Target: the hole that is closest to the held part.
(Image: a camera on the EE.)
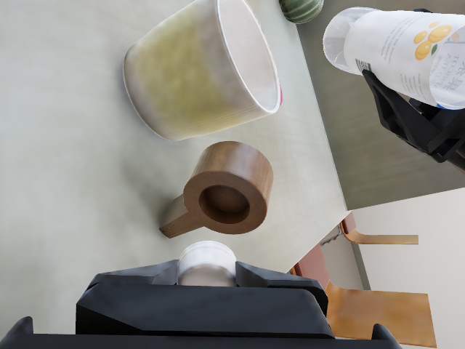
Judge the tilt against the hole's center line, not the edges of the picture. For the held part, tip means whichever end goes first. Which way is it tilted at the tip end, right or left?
left
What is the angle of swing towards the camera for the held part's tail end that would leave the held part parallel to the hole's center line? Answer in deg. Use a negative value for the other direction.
-17
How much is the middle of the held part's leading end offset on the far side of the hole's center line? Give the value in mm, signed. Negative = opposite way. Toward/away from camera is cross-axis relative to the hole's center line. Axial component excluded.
9.3
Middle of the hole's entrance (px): [224, 205]
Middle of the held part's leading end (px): [207, 263]
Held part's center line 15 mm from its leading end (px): [207, 283]
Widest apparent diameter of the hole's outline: 53 px
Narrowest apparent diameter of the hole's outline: 37 px
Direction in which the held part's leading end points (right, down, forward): [-0.05, -0.43, 0.90]
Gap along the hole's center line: 36.9 mm
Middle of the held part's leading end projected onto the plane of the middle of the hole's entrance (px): [223, 216]
